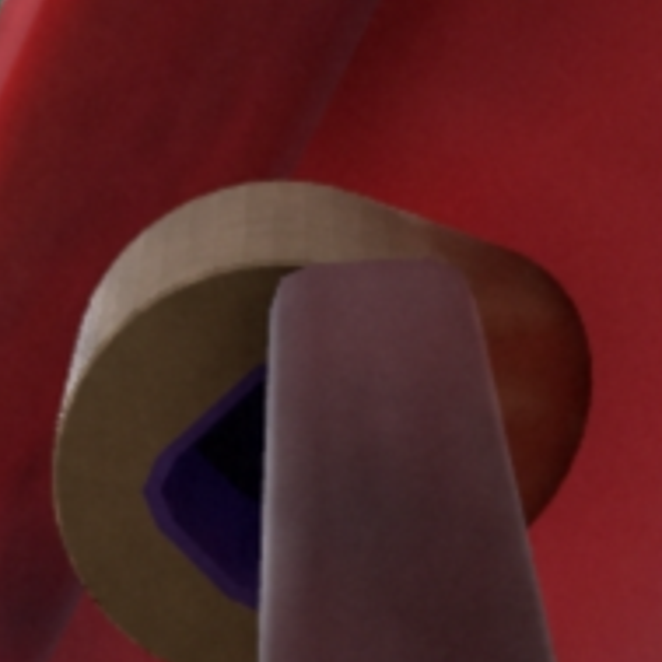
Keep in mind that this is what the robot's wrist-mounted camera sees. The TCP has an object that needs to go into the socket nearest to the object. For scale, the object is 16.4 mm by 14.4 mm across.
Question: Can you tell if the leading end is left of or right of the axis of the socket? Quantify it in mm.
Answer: 8.0 mm right
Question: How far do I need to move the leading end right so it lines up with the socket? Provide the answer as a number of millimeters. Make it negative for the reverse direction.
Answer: -8.0
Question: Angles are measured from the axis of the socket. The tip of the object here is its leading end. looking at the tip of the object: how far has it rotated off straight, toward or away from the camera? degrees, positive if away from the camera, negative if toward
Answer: +2°
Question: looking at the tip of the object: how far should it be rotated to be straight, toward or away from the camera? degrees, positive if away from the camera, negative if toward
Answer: -2°
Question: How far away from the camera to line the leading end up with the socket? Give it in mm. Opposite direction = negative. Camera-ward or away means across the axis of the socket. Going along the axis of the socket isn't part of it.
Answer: 11.7
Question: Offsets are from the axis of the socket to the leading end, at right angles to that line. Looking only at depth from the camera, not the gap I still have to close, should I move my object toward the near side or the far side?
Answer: Toward the far side.
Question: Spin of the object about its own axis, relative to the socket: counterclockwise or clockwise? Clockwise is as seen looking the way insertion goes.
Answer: Clockwise
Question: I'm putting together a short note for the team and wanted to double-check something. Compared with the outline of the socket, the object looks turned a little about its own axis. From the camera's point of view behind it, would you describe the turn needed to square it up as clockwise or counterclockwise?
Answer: Counterclockwise
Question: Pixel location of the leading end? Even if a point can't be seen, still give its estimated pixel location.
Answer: (374, 348)
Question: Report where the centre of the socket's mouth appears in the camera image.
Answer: (280, 486)
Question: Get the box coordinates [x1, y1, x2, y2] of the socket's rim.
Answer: [165, 370, 396, 597]
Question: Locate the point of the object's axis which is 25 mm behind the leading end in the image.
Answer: (382, 441)
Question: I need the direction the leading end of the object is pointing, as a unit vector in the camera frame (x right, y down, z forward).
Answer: [0.02, -0.42, 0.91]
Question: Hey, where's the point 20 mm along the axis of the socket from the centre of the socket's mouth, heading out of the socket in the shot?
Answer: (279, 575)
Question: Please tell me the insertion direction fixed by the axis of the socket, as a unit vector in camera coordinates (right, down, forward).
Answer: [0.02, -0.45, 0.89]
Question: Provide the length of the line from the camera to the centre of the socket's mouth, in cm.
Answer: 23.4 cm
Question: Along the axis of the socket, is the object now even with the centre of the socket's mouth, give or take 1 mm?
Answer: Yes
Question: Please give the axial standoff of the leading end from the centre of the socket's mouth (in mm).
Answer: 0.7
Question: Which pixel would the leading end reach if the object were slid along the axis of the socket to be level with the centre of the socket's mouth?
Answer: (373, 345)
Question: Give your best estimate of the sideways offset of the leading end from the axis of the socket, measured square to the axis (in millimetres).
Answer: 14.2
